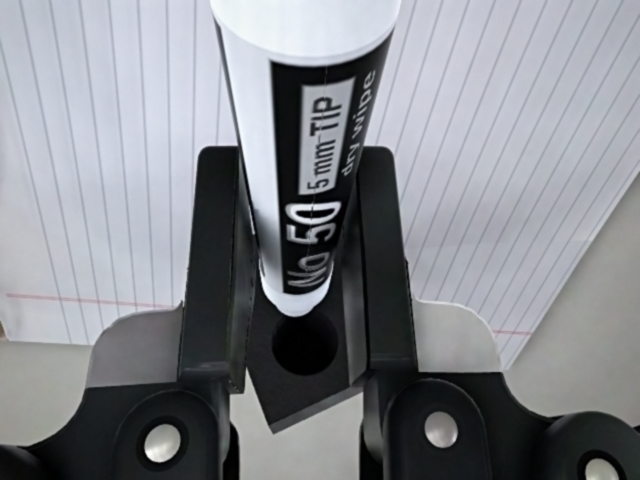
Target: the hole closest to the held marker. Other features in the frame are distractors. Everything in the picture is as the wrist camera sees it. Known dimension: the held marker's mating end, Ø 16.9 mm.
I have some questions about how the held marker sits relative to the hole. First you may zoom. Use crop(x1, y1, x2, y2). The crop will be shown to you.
crop(140, 140, 420, 420)
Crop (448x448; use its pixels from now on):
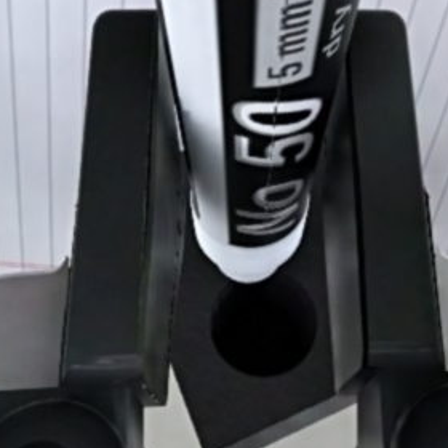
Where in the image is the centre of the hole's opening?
[263, 321]
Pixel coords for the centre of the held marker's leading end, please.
[248, 248]
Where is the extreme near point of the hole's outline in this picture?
[260, 377]
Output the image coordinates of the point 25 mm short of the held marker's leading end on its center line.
[250, 190]
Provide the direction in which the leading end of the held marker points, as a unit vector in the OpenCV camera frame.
[-0.06, 0.44, 0.90]
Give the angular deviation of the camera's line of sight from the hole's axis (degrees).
14
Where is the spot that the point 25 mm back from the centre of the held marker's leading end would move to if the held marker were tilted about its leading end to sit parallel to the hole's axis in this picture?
[250, 188]
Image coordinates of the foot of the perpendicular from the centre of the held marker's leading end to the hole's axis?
[265, 308]
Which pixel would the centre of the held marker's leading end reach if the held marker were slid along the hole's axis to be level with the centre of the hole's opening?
[247, 265]
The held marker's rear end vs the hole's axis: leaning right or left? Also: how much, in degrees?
0°
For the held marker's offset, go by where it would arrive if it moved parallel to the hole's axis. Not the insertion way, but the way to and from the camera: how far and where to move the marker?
10 mm closer to the camera
